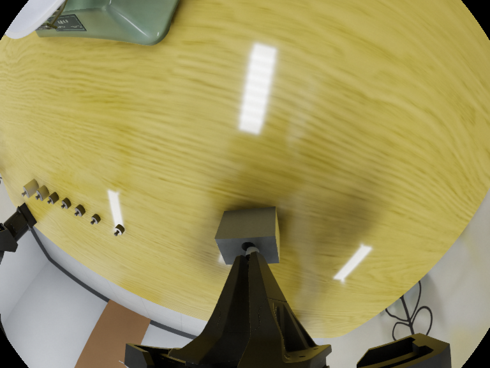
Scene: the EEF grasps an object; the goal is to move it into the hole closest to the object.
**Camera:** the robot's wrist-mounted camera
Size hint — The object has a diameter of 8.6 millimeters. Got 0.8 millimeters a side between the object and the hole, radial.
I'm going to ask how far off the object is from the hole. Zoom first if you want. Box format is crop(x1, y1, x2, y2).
crop(210, 200, 310, 300)
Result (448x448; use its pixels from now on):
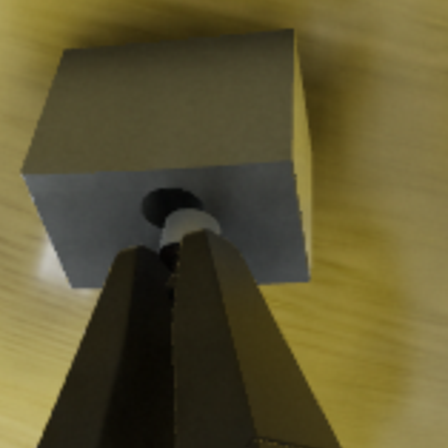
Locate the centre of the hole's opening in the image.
(173, 210)
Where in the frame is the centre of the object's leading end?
(193, 225)
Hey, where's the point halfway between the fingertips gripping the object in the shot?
(176, 249)
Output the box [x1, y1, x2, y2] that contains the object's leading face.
[165, 207, 220, 242]
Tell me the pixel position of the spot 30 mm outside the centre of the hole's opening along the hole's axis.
(146, 371)
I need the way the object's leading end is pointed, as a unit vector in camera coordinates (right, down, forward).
[0.18, -0.50, 0.85]
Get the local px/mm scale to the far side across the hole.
4.2
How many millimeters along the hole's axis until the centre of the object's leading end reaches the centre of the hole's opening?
2 mm
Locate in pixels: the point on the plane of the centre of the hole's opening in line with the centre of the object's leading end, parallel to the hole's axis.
(194, 216)
